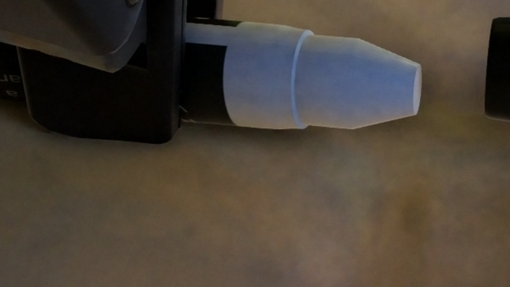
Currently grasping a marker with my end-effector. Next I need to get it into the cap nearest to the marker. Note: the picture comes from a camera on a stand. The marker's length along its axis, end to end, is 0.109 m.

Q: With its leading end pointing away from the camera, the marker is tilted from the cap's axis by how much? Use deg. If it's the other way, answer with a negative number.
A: 0
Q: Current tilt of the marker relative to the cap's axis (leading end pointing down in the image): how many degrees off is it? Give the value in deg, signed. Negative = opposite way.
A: 1
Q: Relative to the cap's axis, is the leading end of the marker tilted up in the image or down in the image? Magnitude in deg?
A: 1 deg down
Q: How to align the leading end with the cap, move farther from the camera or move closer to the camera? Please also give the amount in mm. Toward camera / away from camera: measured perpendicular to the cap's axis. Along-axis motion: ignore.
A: Hard to tell from this view: somewhere between 2.0 mm closer and 9.0 mm farther. I'd look again from closer, or from another side.
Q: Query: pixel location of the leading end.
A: (417, 89)
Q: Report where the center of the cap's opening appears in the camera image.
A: (489, 68)
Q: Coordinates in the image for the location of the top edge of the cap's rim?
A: (493, 21)
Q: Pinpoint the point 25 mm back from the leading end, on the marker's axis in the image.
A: (264, 76)
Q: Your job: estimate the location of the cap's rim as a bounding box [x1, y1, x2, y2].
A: [485, 21, 494, 113]
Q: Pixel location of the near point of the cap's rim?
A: (486, 66)
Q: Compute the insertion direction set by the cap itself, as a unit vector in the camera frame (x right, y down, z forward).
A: [0.99, 0.09, -0.10]
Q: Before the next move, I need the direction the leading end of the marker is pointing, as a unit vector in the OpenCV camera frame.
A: [0.99, 0.10, -0.10]
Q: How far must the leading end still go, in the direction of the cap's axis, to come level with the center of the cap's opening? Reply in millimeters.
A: 11.0 mm
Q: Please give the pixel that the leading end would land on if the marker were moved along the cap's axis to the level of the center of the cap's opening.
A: (486, 94)
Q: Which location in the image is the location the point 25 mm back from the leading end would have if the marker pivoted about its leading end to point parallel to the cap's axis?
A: (265, 78)
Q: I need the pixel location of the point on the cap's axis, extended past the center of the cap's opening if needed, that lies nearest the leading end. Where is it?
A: (421, 63)
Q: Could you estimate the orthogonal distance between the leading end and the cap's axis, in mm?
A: 4.9
